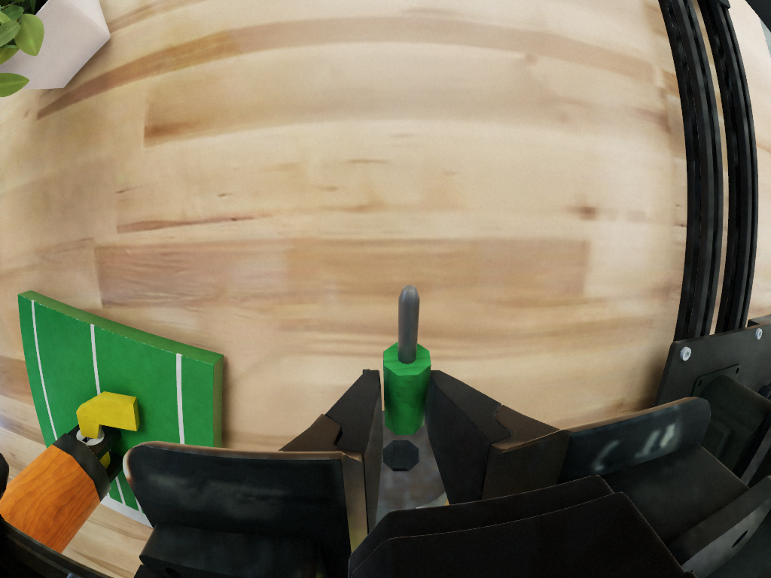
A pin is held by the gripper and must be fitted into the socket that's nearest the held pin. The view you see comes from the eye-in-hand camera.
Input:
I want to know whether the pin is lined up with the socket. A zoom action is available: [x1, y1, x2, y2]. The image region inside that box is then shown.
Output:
[290, 280, 490, 480]
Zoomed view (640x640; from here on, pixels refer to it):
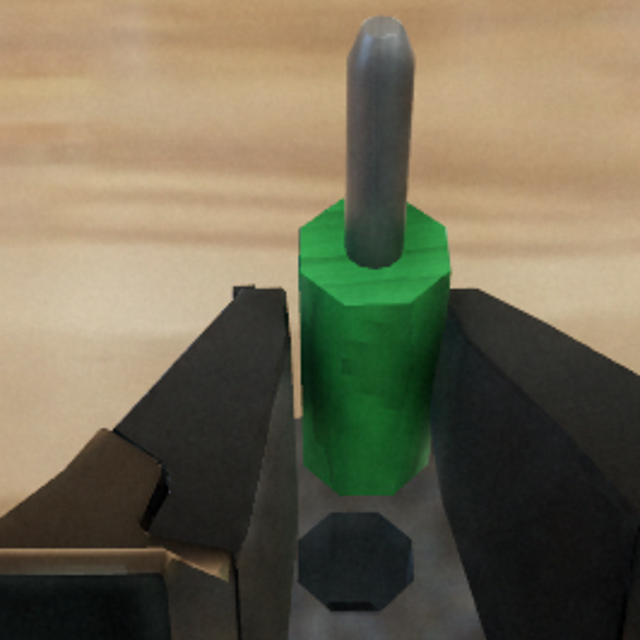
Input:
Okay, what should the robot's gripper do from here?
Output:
It's lined up and straight, so push it straight in.
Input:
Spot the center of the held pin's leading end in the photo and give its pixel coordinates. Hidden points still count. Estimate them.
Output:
(365, 445)
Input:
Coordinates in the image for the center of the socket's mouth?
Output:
(355, 560)
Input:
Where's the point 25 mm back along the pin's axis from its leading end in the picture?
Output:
(372, 291)
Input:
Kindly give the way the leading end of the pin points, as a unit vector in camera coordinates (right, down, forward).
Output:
[0.01, 0.82, 0.57]
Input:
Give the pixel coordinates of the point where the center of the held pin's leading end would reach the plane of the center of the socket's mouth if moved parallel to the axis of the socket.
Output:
(357, 562)
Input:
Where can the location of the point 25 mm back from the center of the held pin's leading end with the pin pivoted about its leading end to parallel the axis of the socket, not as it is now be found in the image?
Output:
(373, 297)
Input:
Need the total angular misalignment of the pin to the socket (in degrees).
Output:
2
